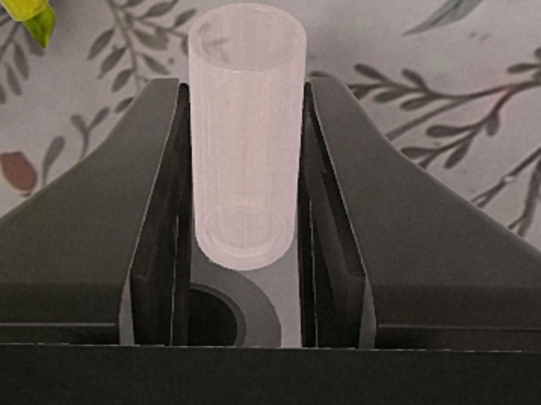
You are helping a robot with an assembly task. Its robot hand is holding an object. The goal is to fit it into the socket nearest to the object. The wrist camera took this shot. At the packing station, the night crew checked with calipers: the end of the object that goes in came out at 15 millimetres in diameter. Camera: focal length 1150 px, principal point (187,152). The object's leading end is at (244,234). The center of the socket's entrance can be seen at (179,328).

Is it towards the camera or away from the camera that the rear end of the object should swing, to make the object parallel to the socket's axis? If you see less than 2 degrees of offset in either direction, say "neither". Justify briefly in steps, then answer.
Leading end at (244,234)
30 mm back along its center line: (246,75)
If it were straight, that would be at (245,68)
The difference has a component of 7.1 px towards the camera
At about 4.31 px/mm, that's 7.1 / 4.31 = 1.6 mm
Its rear end leans asin(1.6 / 30) = 3° that way, so its leading end points away from the camera
Answer: Away
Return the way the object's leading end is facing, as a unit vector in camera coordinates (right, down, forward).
[0.02, 0.75, 0.67]
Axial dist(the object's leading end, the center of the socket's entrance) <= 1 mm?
No
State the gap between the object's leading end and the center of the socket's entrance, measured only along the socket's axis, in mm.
20.9
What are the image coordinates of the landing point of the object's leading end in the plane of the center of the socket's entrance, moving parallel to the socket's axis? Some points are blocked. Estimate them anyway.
(242,330)
